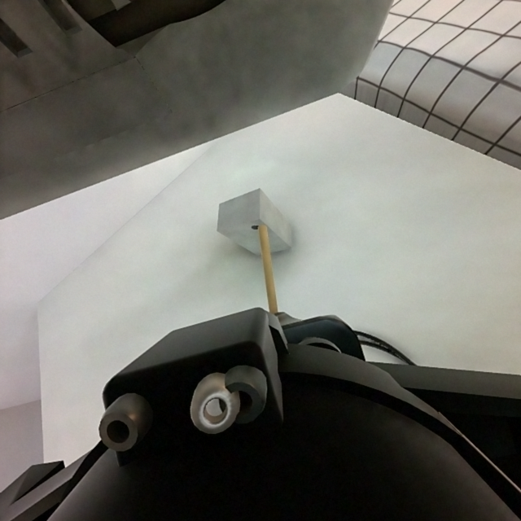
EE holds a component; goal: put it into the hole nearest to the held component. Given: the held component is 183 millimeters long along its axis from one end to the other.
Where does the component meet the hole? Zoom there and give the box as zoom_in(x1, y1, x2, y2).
zoom_in(210, 180, 310, 280)
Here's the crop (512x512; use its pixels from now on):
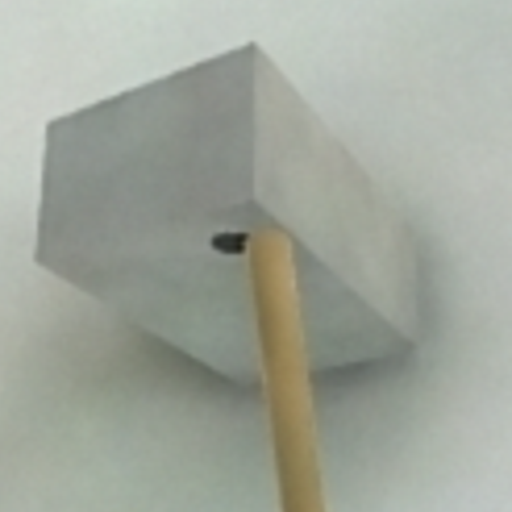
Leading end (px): (266, 241)
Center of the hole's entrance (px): (232, 242)
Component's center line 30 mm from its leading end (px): (292, 428)
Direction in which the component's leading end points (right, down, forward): [-0.12, -0.93, 0.34]
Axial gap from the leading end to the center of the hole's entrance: 0.007 m
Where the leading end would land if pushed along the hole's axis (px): (266, 201)
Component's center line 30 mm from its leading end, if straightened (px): (266, 430)
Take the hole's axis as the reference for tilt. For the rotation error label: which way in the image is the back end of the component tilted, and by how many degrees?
Right, 7°
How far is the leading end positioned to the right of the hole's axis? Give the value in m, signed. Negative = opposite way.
0.005
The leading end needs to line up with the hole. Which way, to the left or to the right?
Left
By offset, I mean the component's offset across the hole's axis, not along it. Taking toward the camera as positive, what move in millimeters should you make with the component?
-13 mm
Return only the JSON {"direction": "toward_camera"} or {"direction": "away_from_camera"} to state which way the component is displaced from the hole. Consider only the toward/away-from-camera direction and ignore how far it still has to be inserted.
{"direction": "toward_camera"}
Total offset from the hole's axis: 0.014 m
